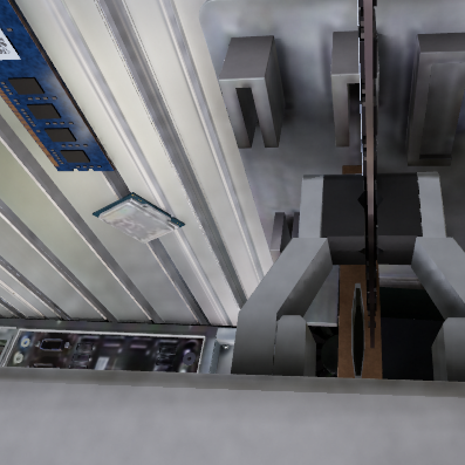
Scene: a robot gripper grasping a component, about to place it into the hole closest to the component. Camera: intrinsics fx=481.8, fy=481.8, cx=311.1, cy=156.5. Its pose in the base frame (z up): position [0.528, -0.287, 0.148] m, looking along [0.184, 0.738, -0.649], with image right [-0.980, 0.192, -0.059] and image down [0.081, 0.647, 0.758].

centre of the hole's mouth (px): [357, 329]
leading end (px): [371, 305]
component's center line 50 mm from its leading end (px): [370, 218]
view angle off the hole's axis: 21°
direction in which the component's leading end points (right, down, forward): [0.09, 0.70, 0.71]
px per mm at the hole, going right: 2.9
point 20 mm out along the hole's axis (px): [356, 305]
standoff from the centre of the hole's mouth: 5 mm
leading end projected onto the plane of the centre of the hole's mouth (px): [371, 311]
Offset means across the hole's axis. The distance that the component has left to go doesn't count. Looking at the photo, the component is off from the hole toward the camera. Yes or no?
No
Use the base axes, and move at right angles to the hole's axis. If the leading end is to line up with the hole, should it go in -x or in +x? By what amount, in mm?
+x, 5 mm
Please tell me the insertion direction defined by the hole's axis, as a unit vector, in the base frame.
[0.10, 0.99, 0.00]
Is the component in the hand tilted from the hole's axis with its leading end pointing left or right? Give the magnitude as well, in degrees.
right, 1°
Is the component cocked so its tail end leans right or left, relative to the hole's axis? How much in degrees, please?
left, 1°
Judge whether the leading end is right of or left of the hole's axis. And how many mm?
right, 5 mm
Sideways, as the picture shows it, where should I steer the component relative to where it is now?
Further left
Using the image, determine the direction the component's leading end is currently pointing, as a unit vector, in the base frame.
[0.09, 0.99, 0.07]
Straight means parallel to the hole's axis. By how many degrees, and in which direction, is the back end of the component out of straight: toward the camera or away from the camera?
4°, away from the camera
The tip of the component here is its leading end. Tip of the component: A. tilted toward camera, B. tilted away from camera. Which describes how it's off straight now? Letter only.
A
